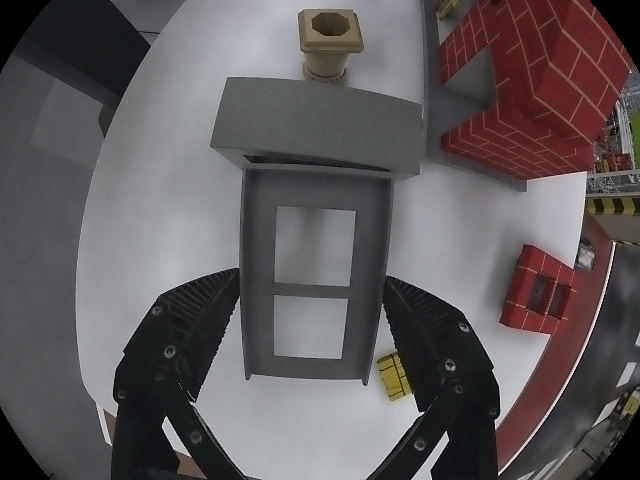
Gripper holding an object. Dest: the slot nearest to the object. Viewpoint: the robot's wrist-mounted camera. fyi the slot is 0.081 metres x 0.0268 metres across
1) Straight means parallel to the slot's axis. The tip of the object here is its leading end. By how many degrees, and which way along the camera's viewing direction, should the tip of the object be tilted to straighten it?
3.8° away from the camera
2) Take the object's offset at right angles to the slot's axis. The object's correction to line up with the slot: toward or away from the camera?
Away
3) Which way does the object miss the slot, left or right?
right
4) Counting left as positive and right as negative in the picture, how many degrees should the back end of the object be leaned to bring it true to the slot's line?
4.0°
